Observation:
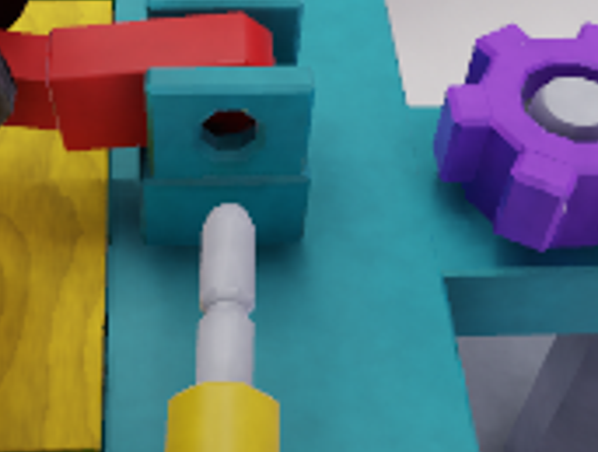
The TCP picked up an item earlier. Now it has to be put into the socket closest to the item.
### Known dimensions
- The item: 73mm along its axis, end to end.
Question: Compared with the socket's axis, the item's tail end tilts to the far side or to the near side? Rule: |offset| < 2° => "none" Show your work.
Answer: Leading end at [229, 212]
30 mm back along its center line: [224, 381]
If it were straight, that would be at [236, 376]
The difference has a component of 5.3 px to the far side
At about 3.74 px/mm, that's 5.3 / 3.74 = 1.4 mm
Its tail end leans asin(1.4 / 30) = 3° that way, so its leading end points to the near side
=> far side

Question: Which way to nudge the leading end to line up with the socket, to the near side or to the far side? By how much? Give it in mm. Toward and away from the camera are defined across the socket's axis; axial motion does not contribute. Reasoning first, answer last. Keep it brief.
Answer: Leading end at [229, 212], socket at [229, 136]
Gap along the axis ≈ 21.0 mm
Pushed straight in, it lands at [225, 116]
Its miss has a component of 19.4 px to the near side
Scale that way ≈ 4.19 px/mm
Offset = 19.4 / 4.19 = 4.6 mm
=> far side, 4.6 mm

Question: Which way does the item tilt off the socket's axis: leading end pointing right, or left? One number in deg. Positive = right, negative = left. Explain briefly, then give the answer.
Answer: Leading end at [229, 212]
30 mm back along its center line: [224, 381]
If it were straight, that would be at [236, 376]
The difference has a component of 12.2 px left
At about 7.11 px/mm, that's 12.2 / 7.11 = 1.7 mm
Its tail end leans asin(1.7 / 30) = 3° that way, so its leading end points right
=> 3

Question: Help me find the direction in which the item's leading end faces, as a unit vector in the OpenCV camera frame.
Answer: [0.02, -0.83, 0.56]

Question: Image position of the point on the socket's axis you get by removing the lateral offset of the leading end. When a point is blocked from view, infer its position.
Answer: [234, 231]
